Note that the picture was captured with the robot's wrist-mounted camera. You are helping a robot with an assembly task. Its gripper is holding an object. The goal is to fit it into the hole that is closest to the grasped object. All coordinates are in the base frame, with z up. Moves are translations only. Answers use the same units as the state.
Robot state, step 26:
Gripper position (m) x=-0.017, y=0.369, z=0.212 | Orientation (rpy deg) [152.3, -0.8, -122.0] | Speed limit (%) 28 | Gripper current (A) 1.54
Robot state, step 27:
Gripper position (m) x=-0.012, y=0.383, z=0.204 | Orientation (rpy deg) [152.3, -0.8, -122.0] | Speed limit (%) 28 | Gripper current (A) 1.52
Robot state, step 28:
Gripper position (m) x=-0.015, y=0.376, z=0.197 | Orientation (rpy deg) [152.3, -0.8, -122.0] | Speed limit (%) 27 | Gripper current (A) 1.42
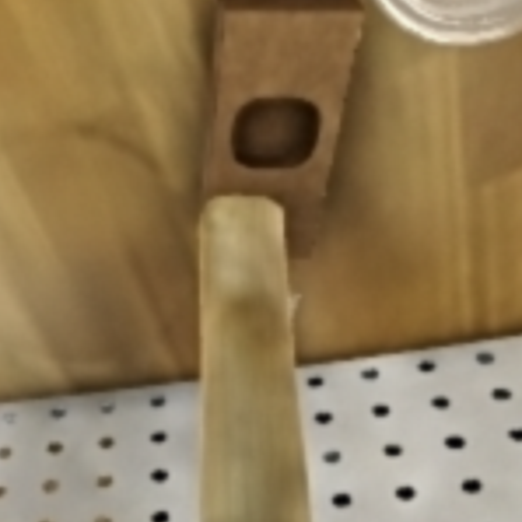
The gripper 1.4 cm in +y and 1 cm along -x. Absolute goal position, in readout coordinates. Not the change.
x=-0.025, y=0.390, z=0.197
